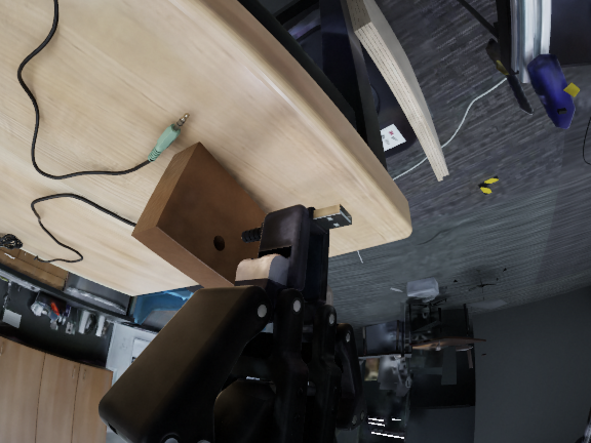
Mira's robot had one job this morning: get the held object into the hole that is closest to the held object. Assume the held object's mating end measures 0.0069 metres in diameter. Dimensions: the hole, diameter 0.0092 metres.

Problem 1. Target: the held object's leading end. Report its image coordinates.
[245, 237]

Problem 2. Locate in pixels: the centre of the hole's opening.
[219, 243]

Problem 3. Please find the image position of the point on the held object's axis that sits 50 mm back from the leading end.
[331, 218]

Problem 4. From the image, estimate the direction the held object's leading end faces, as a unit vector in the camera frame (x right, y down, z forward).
[-0.82, 0.20, 0.54]

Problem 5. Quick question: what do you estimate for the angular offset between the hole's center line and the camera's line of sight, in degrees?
48°

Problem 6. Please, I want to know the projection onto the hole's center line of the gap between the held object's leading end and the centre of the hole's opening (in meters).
0.0215 m

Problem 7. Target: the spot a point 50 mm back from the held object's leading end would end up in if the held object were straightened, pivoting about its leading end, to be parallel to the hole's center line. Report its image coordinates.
[334, 216]

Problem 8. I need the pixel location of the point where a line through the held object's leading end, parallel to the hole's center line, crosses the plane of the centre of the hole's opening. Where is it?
[215, 243]

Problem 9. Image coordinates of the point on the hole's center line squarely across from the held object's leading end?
[248, 236]

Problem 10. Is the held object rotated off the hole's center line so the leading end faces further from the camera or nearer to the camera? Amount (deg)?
Further, 4°

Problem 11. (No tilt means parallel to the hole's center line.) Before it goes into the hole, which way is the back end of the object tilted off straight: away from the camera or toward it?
The back end is tilted 4° toward the camera.

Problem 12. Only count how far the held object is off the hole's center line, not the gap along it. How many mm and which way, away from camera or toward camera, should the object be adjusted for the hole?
3.0 mm away from the camera.
